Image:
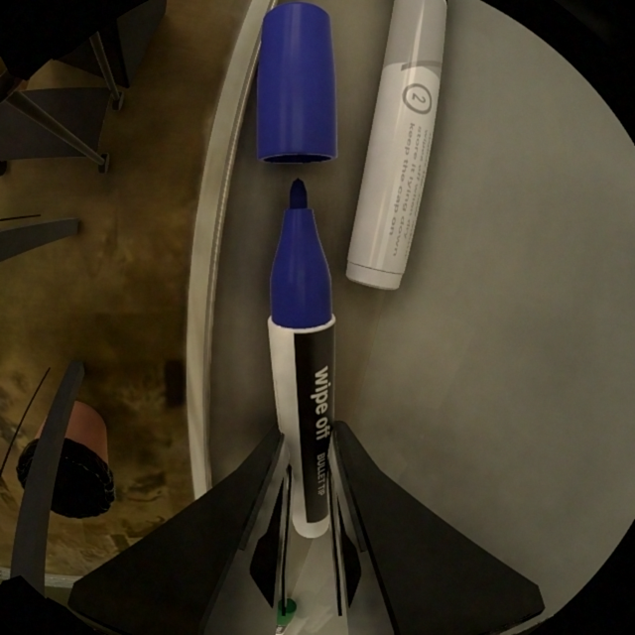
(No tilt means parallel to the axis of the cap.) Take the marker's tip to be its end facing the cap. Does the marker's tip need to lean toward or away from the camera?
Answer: It needs to lean toward the camera.
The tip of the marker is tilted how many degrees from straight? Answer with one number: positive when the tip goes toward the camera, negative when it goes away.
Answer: -1.6°
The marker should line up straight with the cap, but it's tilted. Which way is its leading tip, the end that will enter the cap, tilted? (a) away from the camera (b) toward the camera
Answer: a
